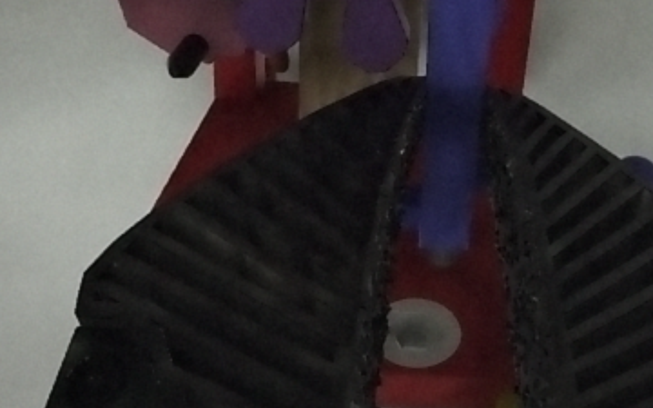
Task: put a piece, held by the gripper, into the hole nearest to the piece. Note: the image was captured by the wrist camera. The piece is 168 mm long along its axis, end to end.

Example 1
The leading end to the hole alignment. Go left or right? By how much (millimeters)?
3 mm left

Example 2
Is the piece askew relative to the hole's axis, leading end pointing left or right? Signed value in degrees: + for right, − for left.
1.0

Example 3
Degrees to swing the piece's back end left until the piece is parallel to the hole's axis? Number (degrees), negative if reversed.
-1.0
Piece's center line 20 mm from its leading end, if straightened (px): [451, 160]
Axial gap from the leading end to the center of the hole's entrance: 9 mm
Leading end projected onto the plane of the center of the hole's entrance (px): [437, 300]
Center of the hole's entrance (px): [416, 332]
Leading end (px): [441, 258]

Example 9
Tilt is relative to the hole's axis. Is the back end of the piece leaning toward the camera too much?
Yes

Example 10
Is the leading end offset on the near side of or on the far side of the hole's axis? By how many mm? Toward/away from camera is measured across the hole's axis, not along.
8 mm to the far side

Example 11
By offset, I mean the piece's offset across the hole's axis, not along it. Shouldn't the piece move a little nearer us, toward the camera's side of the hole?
Yes
